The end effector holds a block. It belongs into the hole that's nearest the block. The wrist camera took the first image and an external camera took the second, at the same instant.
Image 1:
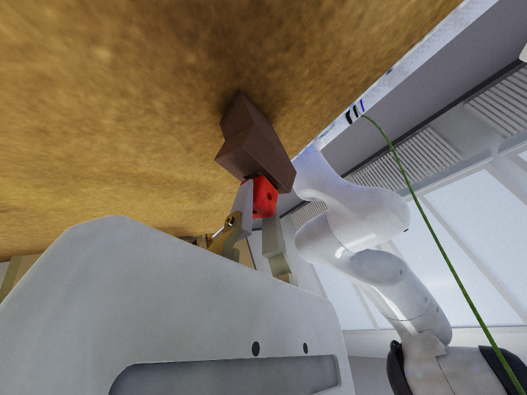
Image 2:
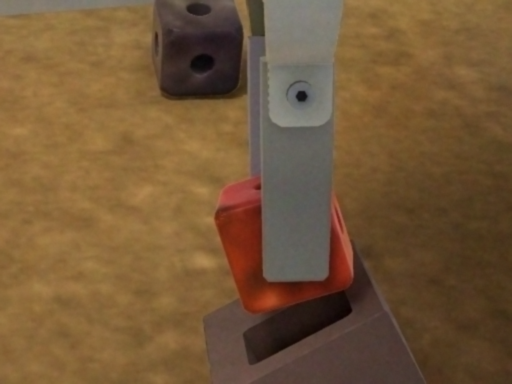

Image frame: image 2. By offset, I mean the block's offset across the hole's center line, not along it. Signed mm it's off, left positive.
-7 mm
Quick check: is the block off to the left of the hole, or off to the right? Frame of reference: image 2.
It's off to the right.
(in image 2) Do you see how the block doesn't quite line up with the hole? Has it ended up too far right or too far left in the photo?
It's ended up too far right.
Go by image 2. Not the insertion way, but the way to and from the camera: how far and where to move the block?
2 mm closer to the camera
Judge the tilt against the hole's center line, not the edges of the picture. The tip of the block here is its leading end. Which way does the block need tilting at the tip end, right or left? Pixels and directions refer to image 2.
Right
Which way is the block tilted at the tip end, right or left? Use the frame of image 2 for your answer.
Left
